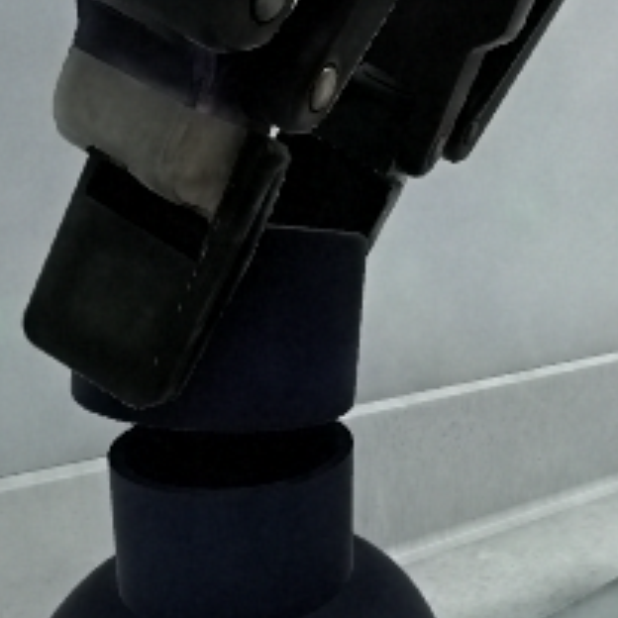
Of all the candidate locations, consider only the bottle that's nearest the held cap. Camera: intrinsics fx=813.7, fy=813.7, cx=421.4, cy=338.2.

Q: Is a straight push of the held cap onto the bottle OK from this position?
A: Not yet. Swing the held cap's tail end 5° left and 6° to the near side, pivoting on its leading end. Move the held cap 2.1 mm right and 4.2 mm to the near side. Then slide it straight on.

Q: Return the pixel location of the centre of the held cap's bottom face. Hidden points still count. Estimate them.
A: (218, 398)

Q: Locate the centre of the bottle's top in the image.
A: (234, 442)

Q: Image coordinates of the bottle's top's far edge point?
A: (231, 401)

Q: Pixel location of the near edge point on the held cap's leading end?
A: (220, 434)

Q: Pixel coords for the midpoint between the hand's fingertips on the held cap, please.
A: (186, 359)

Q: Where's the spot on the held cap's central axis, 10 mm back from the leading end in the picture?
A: (221, 335)

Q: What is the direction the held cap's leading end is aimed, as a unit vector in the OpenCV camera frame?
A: [-0.09, 0.99, 0.13]

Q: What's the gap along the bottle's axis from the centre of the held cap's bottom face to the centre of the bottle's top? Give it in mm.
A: 5.7 mm

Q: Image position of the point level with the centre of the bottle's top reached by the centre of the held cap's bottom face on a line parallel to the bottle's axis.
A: (219, 432)

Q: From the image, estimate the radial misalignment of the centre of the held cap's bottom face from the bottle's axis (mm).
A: 4.7
